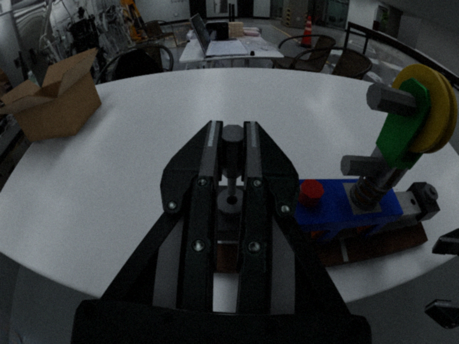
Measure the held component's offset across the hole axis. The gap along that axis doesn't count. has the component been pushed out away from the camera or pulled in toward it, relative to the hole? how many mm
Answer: pulled in toward the camera, 2.0 mm
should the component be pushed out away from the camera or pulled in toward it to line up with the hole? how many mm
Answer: pushed out away from the camera, 2.0 mm
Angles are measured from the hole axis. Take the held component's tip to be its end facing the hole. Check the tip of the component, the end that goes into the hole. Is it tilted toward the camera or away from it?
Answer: Away from it
